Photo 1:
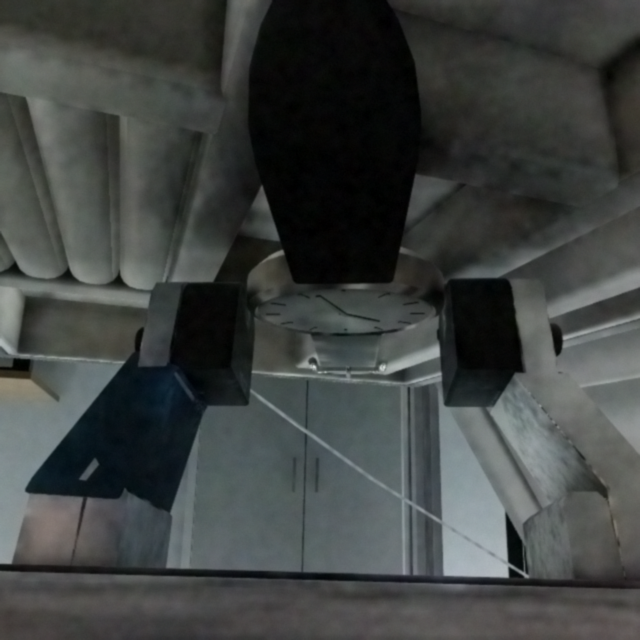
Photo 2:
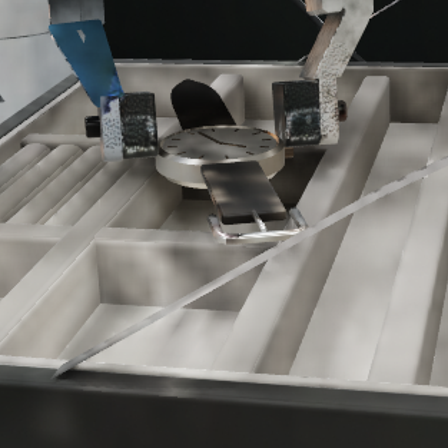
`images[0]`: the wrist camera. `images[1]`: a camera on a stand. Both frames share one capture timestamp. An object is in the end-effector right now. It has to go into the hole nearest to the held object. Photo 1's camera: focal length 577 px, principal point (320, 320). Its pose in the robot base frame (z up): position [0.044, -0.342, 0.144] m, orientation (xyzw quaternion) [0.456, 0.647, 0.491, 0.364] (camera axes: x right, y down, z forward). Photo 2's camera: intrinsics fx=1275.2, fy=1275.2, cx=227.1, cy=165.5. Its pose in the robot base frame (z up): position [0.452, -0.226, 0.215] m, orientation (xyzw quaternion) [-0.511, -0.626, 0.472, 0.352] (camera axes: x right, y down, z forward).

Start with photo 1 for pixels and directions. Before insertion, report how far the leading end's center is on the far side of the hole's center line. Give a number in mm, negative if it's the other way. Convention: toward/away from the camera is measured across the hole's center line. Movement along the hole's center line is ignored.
-3.6
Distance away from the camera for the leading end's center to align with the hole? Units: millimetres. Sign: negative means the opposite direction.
+3.6
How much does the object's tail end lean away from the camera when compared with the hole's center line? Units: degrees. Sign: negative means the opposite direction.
0
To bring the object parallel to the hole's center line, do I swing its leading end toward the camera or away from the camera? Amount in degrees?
0°
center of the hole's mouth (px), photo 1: (347, 264)
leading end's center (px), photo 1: (344, 273)
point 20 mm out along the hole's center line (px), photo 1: (346, 370)
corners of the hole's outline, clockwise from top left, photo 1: (279, 150), (575, 208), (379, 319), (204, 300)
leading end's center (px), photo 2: (220, 170)
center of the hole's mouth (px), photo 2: (224, 184)
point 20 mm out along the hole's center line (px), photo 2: (221, 112)
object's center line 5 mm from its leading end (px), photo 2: (219, 152)
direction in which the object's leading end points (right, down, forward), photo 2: [0.03, 0.95, 0.31]
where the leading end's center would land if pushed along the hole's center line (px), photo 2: (221, 180)
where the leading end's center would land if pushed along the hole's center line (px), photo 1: (345, 257)
